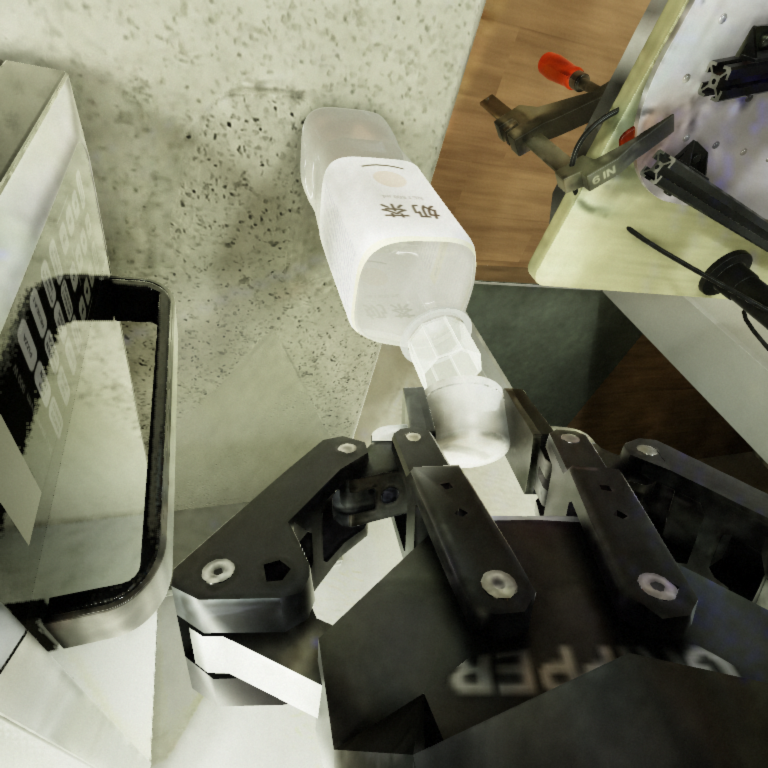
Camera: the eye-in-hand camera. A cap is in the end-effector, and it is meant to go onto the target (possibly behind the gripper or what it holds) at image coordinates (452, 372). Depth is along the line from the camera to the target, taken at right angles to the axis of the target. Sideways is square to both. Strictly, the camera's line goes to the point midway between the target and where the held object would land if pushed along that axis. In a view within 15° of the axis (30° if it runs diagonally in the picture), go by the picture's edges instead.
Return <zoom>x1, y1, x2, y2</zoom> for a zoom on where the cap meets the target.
<zoom>360, 330, 540, 510</zoom>
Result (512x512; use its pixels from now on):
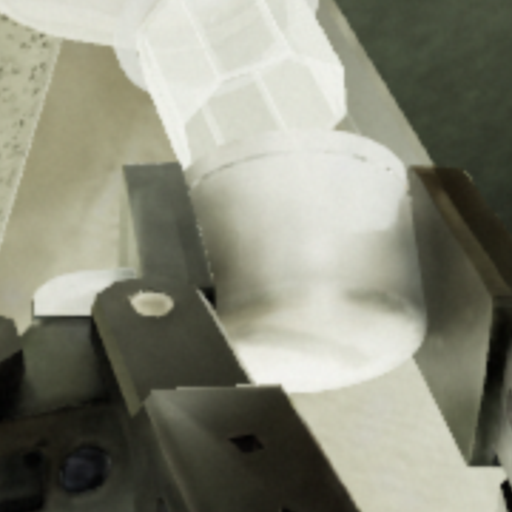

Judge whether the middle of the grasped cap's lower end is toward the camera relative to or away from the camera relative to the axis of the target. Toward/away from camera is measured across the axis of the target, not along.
Toward

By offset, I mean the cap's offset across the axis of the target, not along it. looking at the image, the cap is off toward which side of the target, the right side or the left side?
the left side

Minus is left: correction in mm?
1.2 mm

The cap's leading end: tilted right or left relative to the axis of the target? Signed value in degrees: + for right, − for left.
+18

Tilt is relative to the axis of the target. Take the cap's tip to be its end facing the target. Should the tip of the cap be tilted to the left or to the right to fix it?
The tip should be tilted to the left.

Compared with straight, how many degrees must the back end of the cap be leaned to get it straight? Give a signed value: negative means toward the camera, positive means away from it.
-3°
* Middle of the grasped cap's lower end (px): [287, 190]
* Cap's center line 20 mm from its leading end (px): [300, 331]
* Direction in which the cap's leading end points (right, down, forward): [0.01, -0.85, 0.52]
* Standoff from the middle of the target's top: 13.9 mm
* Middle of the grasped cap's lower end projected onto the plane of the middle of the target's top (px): [250, 115]
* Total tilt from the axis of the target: 18 degrees
